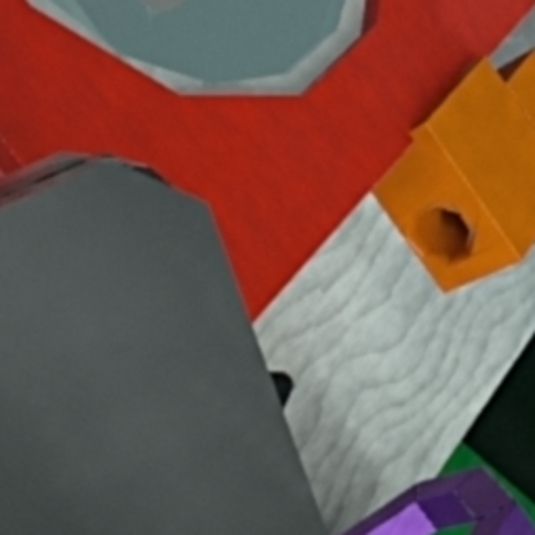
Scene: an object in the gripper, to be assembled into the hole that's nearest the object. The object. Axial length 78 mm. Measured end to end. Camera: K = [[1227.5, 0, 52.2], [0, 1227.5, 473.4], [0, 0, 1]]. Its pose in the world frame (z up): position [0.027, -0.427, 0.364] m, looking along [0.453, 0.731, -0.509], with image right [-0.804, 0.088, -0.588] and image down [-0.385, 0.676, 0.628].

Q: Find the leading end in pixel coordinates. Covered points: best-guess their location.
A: [286, 380]

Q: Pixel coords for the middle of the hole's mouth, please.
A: [440, 235]

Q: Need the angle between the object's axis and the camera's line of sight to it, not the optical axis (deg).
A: 54 deg

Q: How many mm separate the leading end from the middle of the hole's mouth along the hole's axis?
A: 47 mm

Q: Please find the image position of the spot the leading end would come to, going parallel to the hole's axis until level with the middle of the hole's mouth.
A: [424, 214]

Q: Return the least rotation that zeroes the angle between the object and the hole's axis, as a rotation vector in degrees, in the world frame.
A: [-3, -14, 0]

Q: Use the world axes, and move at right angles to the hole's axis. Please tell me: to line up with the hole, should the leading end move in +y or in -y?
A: +y

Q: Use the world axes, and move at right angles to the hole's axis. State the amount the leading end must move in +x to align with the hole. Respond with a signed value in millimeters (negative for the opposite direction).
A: -3

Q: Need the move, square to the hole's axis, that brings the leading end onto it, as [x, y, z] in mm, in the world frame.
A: [-3.2, 3.0, 0.0]

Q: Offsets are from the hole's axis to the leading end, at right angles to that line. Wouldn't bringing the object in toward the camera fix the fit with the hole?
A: No

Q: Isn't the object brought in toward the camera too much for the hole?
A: Yes
